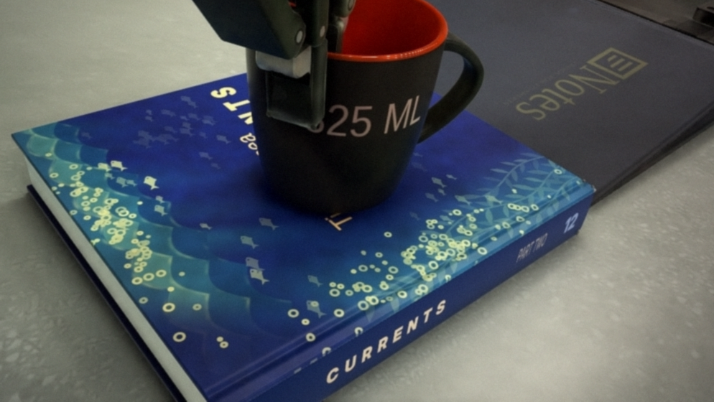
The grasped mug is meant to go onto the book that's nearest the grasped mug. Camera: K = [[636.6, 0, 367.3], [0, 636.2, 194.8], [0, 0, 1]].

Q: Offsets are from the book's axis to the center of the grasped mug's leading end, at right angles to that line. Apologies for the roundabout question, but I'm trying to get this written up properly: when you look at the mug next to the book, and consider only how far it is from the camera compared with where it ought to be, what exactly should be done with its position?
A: Move it farther from the camera
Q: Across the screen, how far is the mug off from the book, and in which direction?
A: 12 mm to the right
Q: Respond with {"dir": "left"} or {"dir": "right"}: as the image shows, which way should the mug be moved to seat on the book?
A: {"dir": "left"}
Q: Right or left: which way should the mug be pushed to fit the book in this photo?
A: It should be pushed to the left.
